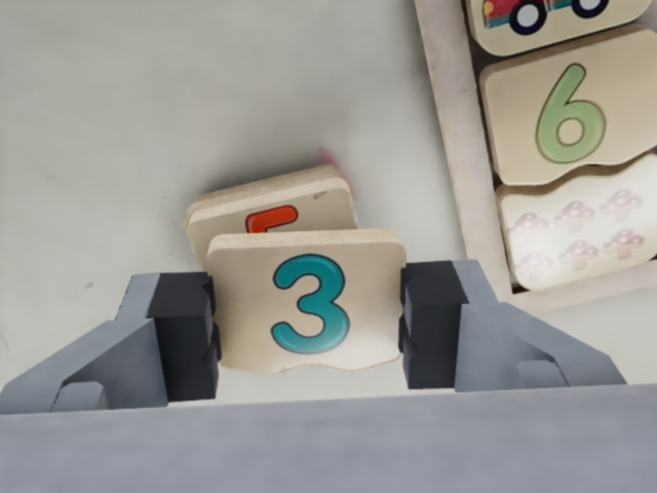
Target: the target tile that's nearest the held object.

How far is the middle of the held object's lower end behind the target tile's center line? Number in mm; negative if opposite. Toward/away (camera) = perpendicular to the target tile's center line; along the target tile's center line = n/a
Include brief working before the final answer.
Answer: Leading end at (308, 296), target tile at (282, 262)
Gap along the axis ≈ 18.3 mm
Pushed straight on, it lands at (307, 249)
Its miss has a component of 12.7 px toward the viewer
Scale that way ≈ 4.01 px/mm
Offset = 12.7 / 4.01 = 3.2 mm
=> -3.2
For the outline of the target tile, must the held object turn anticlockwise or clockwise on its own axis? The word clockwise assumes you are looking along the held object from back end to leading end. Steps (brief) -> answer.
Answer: Across its leading end, its midline runs from (215, 300) to (399, 292)
Matched to the target tile, that would run from (219, 317) to (398, 275)
So it's rolled about 13° clockwise
=> anticlockwise
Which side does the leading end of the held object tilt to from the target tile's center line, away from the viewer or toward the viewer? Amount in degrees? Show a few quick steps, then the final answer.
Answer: If it were straight, the held object would be seen about 33° from end-on
It's seen about 32° from end-on
Its back end leans 33 - 32 = 1° toward the viewer, so its leading end points away from the viewer
=> 1 deg away
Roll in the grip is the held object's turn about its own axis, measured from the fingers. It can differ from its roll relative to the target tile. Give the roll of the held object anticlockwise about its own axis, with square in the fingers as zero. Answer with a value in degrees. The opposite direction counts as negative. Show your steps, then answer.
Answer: Across its leading end, its midline runs from (215, 300) to (399, 292)
Square in the fingers, that would run from (215, 300) to (399, 292)
So it's rolled about 0°
=> 0
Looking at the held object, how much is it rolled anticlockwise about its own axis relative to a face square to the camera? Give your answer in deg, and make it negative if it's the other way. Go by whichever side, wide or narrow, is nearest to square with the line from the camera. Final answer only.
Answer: 0
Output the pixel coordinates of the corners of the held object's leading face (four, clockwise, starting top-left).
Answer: (208, 234), (402, 227), (397, 351), (221, 359)
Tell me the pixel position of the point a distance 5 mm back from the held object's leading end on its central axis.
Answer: (308, 310)
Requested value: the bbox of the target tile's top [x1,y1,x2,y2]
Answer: [189, 189, 370, 322]
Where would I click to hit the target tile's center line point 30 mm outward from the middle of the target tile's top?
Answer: (278, 346)
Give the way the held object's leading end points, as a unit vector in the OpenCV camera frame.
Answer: [-0.05, -0.47, 0.88]
